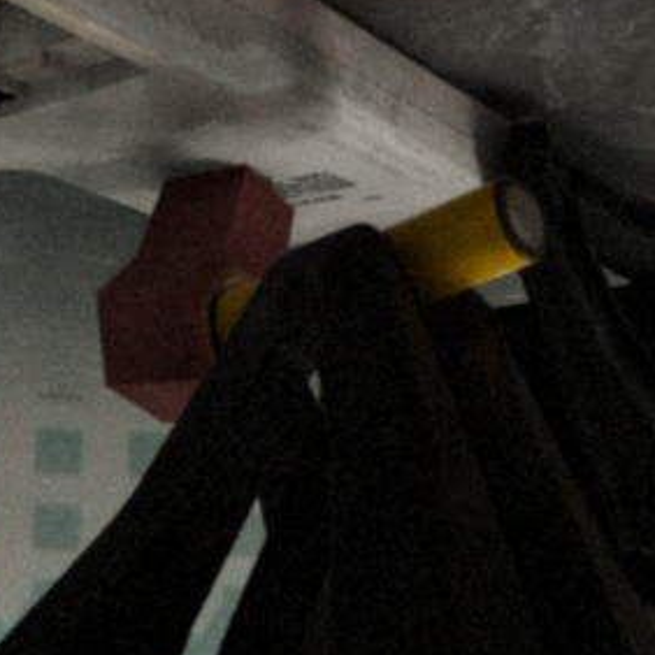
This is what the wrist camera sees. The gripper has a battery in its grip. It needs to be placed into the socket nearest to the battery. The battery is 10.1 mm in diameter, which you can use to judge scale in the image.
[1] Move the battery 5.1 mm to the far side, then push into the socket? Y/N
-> No. Tilt the battery's rear end 11 degrees toward the bottom of the picture and 3 degrees to the far side, pivoting on its leading end. Then make that move, and slide it straight in.
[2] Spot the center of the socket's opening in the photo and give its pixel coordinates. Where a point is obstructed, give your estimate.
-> [239, 326]
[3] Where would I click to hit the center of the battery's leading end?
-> [235, 331]
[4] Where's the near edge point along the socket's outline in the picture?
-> [208, 330]
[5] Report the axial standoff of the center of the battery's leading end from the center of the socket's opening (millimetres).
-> 3.1 mm
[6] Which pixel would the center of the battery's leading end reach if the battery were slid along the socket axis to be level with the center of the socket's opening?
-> [216, 333]
